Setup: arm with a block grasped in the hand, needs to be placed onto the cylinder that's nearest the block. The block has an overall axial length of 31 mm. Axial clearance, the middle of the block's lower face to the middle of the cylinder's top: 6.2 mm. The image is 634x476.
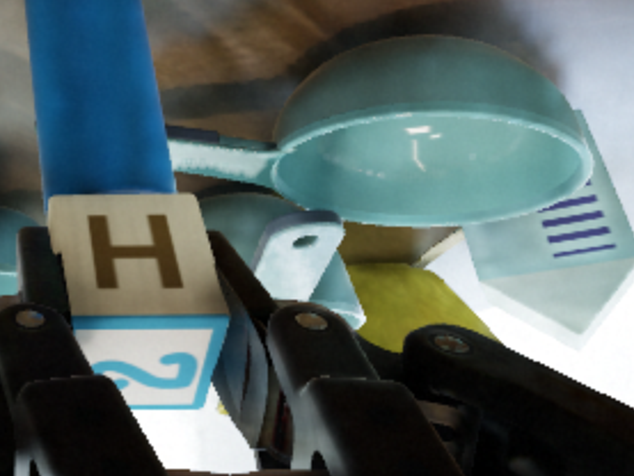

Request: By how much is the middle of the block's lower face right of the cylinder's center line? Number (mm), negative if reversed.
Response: 0.0

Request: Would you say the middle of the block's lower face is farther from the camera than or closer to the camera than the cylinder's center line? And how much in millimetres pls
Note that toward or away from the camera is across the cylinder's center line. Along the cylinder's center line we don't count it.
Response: 0.1 mm closer

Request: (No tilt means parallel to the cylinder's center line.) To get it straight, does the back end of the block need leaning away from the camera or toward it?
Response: Away from the camera

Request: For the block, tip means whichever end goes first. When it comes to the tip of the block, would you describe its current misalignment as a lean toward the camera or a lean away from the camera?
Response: Away

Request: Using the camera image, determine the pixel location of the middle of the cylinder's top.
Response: (111, 212)

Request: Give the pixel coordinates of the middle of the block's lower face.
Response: (115, 240)

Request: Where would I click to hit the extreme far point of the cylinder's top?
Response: (114, 233)

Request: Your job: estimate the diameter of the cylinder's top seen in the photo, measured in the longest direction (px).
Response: 134

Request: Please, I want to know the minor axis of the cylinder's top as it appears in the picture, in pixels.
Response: 44

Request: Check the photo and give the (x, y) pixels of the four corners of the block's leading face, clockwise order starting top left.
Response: (46, 192), (195, 190), (176, 282), (42, 285)

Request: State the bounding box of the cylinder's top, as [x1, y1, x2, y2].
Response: [45, 187, 179, 234]

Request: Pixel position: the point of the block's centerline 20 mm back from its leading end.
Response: (128, 318)

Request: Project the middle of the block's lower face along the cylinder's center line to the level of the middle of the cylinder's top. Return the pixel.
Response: (111, 212)

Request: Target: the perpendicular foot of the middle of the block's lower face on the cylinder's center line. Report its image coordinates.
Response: (115, 240)

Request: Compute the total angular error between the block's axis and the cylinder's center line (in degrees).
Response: 23
